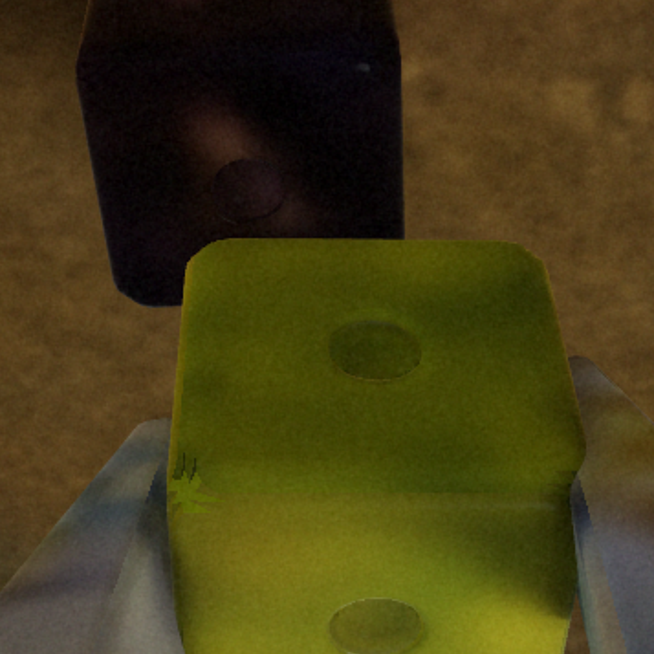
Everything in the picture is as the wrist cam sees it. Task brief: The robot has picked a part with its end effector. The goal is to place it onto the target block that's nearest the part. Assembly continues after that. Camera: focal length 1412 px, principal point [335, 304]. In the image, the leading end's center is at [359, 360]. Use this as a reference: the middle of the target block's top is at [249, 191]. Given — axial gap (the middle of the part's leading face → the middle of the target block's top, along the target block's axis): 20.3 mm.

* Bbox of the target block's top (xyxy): [74, 49, 401, 316]
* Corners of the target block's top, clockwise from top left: [74, 69], [396, 49], [401, 298], [120, 316]
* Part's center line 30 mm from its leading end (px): [372, 583]
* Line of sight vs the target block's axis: 35°
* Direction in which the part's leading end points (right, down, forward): [-0.03, -0.64, 0.77]
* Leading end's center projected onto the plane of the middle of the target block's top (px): [350, 245]
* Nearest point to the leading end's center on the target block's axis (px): [247, 304]
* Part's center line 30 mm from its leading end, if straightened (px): [377, 581]

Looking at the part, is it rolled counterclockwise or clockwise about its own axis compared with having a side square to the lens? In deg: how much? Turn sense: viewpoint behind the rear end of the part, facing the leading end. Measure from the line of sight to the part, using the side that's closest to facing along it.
Clockwise, 5°

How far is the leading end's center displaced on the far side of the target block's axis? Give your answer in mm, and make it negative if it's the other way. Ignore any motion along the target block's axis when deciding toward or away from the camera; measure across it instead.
+8

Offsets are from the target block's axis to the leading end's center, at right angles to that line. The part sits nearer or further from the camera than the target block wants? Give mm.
Further, 8 mm.

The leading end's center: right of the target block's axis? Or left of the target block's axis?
Right

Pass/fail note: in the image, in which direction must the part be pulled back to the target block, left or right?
Left

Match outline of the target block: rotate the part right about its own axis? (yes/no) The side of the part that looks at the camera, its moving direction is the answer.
No

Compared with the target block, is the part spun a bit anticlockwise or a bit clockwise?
clockwise

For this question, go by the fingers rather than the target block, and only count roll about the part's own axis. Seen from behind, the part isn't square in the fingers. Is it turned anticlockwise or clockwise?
clockwise

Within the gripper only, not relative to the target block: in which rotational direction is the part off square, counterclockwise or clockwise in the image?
Clockwise

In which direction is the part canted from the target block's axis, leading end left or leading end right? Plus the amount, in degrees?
Right, 1°

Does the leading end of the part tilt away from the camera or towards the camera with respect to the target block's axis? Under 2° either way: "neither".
neither

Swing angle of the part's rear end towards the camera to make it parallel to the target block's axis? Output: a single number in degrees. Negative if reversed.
0
